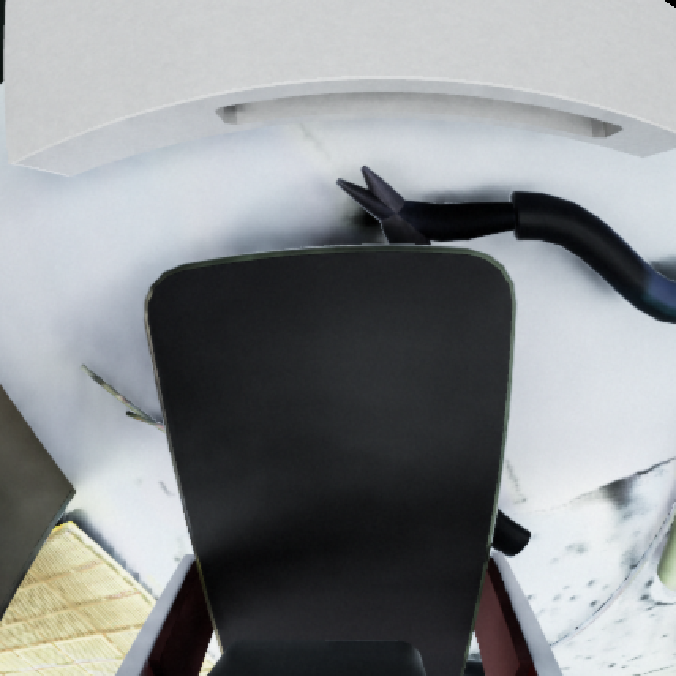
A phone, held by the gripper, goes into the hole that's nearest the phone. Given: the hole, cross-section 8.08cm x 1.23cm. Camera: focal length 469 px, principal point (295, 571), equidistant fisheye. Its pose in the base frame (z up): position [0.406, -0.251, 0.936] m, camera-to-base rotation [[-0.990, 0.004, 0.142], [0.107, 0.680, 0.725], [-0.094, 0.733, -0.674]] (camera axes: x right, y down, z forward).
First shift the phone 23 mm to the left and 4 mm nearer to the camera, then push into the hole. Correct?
Not yet. That move goes the wrong way. Tilt the phone's back end 3 degrees nearer to the camera, pivoting on its leading end. Move the phone 23 mm to the right and 4 mm nearer to the camera. Then slide it straight in.
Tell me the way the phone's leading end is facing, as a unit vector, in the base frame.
[0.00, -0.99, -0.17]
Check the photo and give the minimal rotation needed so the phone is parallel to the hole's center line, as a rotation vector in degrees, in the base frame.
[3, 0, 0]
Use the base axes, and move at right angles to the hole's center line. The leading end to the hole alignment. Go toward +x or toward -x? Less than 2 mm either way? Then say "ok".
-x
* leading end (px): (323, 246)
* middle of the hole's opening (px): (427, 103)
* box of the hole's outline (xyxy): [212, 109, 627, 140]
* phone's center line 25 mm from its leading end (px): (331, 358)
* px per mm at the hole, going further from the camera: 1.7
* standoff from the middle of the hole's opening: 31 mm
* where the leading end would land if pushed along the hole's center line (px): (310, 113)
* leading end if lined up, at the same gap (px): (438, 243)
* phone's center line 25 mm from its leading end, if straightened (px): (331, 359)
